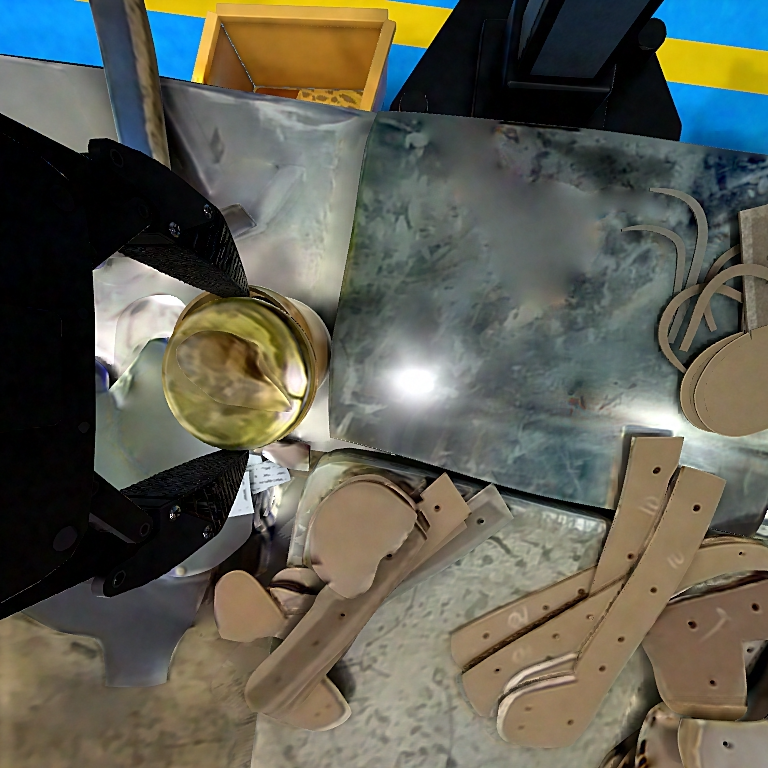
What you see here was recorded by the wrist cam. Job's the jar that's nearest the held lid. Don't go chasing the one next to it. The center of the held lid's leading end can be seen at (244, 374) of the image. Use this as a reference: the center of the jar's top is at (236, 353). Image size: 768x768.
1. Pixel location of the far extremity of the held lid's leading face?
(173, 381)
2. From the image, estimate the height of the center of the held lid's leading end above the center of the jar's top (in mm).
8.5 mm
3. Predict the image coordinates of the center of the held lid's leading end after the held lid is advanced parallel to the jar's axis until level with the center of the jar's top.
(251, 373)
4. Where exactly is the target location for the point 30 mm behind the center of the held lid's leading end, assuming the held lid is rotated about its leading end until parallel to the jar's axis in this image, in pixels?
(214, 379)
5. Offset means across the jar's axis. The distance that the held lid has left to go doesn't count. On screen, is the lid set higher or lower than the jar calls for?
lower
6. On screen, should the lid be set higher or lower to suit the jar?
higher
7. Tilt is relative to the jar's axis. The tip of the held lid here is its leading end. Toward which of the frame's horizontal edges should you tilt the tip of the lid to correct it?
Toward the top edge
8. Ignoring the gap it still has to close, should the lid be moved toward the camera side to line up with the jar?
No
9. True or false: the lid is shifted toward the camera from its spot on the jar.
True
